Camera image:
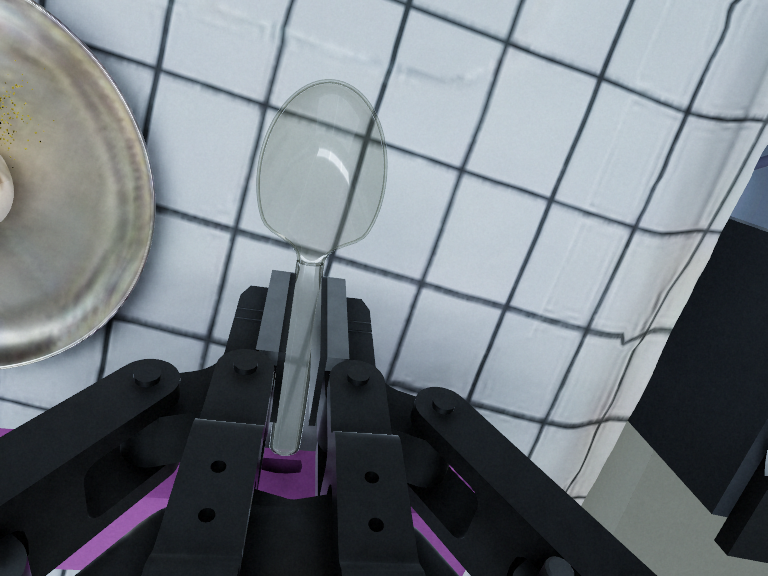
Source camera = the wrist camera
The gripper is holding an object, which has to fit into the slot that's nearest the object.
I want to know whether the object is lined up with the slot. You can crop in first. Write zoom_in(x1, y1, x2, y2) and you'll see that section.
zoom_in(240, 380, 340, 480)
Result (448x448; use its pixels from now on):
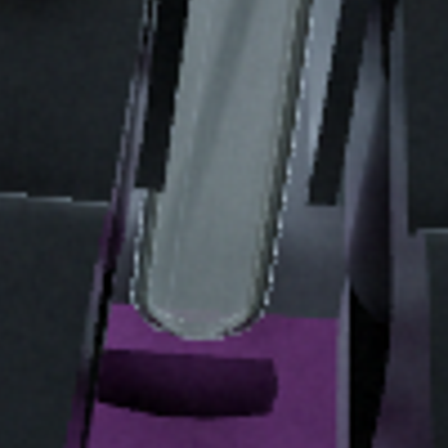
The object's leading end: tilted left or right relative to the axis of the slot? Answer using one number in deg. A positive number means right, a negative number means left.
0
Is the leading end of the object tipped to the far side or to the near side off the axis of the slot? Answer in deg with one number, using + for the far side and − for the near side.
+1
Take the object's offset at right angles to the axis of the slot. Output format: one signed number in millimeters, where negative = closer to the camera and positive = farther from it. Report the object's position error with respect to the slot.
2.2
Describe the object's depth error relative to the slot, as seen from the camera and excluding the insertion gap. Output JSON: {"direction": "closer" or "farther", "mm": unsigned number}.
{"direction": "farther", "mm": 2.2}
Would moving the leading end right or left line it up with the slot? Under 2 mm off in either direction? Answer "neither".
neither
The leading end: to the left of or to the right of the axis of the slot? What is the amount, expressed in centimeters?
right, 0.03 cm
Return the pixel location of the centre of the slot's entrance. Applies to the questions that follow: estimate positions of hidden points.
(184, 385)
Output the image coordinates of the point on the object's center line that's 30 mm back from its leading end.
(228, 84)
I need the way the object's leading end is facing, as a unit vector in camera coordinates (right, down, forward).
[-0.18, 0.78, 0.60]
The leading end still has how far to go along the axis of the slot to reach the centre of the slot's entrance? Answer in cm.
0.34 cm
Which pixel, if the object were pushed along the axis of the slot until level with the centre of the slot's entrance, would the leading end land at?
(191, 362)
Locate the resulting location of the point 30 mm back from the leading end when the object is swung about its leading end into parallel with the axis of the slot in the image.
(230, 81)
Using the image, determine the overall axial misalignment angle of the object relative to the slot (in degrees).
1°
